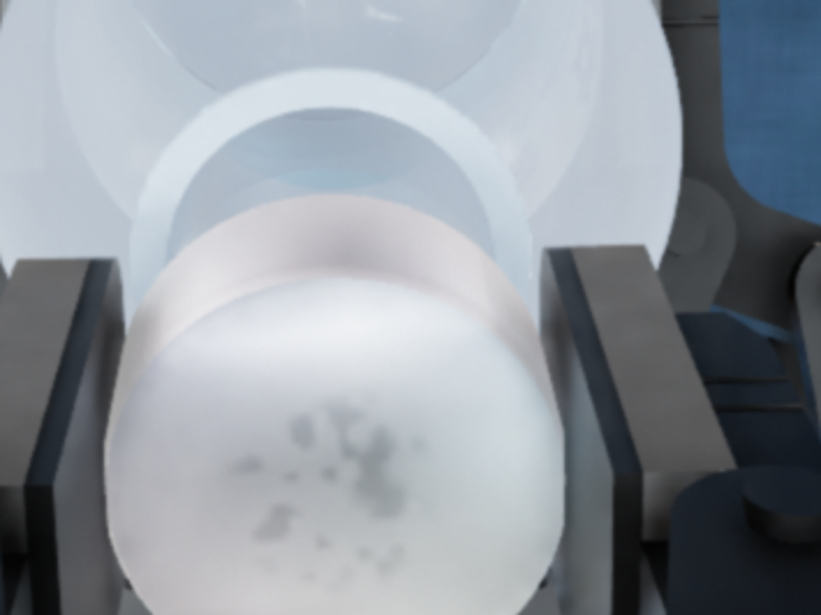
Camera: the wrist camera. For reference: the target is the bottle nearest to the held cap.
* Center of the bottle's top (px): [329, 263]
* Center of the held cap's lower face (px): [331, 395]
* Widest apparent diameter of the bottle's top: 407 px
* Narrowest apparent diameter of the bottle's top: 376 px
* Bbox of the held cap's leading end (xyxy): [117, 193, 546, 587]
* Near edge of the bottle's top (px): [328, 68]
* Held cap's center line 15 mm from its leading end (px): [335, 494]
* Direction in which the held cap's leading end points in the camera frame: [0.02, -0.29, 0.96]
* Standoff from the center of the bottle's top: 18 mm
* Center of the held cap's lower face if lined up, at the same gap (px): [330, 358]
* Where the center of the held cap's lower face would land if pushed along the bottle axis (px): [331, 297]

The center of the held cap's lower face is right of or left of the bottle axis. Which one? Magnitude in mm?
0 mm

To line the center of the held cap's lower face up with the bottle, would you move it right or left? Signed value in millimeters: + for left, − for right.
0

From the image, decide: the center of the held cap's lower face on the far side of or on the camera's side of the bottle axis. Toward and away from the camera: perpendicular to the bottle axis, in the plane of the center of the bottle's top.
Far side

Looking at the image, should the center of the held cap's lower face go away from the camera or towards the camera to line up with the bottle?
Towards
